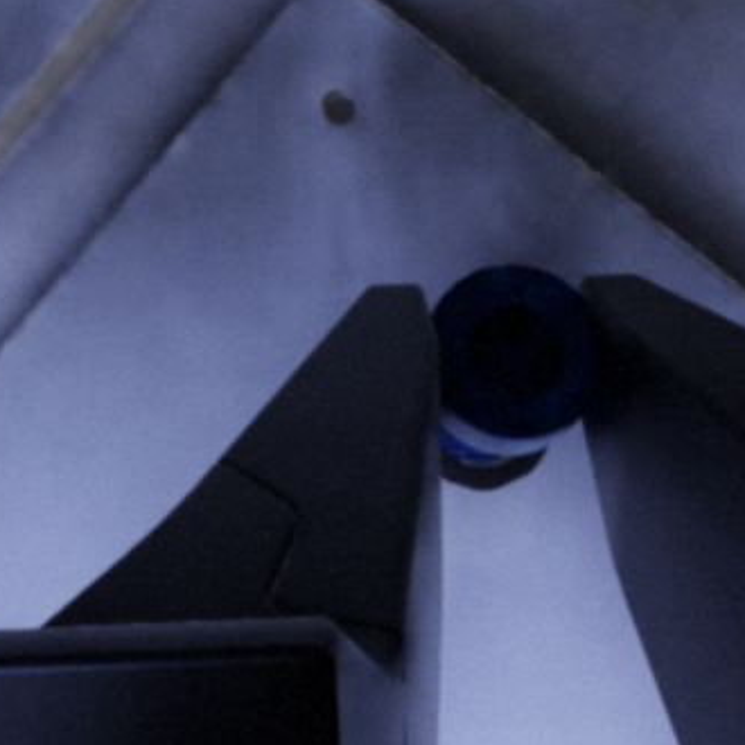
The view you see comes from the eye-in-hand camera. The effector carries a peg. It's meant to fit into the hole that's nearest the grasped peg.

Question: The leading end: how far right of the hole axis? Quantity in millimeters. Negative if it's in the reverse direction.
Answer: 0

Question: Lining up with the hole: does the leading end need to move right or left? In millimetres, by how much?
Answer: 0 mm

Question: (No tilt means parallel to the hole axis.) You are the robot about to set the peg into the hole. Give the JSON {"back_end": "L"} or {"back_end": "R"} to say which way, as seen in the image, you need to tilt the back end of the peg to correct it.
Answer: {"back_end": "L"}

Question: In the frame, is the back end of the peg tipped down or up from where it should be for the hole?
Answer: up

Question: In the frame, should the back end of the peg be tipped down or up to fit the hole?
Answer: down

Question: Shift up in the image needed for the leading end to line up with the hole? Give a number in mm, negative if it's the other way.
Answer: 0
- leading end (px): (477, 417)
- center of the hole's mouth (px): (482, 418)
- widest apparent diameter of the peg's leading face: 95 px
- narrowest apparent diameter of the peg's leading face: 90 px
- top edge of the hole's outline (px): (481, 369)
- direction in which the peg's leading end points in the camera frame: [0.04, 0.34, 0.94]
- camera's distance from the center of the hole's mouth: 13.3 cm

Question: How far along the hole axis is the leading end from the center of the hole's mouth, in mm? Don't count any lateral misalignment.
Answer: Hard to tell when looking along the axis: roughly 0 to 12 mm. A look from the side would help.
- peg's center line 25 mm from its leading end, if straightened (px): (469, 433)
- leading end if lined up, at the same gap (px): (481, 419)
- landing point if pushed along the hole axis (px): (478, 416)
